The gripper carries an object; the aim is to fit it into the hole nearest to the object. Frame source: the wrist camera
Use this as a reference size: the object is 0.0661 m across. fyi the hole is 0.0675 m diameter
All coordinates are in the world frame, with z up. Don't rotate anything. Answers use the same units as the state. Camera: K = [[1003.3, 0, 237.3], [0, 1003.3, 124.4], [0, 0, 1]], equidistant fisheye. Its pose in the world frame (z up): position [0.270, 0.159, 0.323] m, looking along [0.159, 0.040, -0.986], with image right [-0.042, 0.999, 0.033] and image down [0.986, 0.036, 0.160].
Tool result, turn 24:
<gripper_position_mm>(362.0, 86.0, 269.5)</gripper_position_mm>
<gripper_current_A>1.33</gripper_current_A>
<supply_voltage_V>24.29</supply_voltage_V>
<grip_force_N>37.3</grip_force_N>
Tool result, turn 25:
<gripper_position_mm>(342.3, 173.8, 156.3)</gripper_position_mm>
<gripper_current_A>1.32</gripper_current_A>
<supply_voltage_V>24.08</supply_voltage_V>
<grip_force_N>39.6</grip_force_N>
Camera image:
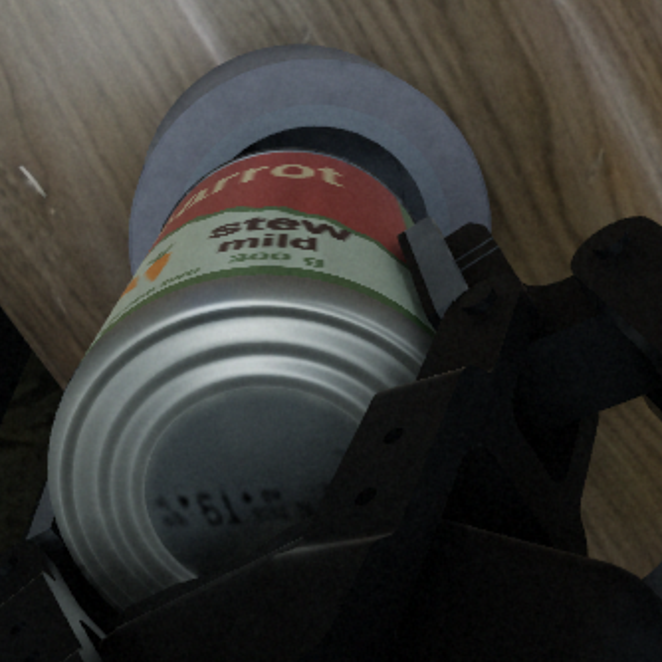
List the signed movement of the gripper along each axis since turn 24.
(-19.7, 87.8, -113.2)
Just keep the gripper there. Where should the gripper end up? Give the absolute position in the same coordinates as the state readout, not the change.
(342.3, 173.8, 156.3)
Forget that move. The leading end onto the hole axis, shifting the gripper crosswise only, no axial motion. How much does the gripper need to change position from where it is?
(3.3, 10.8, 0.0)
